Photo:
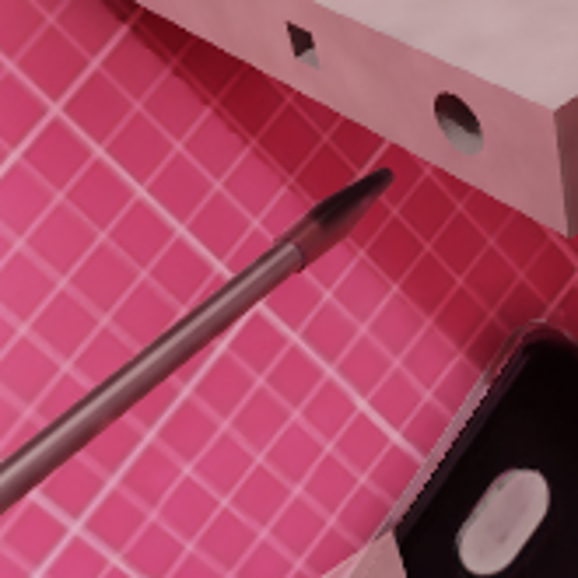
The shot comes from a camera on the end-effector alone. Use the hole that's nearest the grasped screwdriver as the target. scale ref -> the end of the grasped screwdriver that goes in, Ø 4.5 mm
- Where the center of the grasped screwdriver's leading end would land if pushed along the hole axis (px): (459, 127)
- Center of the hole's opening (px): (458, 124)
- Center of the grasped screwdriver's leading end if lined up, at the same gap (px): (385, 172)
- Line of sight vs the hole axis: 61°
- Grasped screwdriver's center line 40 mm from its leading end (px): (121, 393)
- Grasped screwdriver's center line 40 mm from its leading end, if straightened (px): (55, 392)
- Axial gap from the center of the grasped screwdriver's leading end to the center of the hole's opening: 9.8 mm
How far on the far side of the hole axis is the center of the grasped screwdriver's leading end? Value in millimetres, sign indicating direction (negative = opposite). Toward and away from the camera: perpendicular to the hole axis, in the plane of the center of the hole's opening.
0.2
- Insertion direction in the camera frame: [0.80, -0.53, 0.27]
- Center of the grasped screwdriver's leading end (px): (386, 175)
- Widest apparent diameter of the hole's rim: 72 px
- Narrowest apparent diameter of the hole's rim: 36 px
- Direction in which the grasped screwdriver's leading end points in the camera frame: [0.63, -0.51, 0.58]
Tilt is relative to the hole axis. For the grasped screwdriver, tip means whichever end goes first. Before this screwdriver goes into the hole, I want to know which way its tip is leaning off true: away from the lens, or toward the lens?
Away from the lens
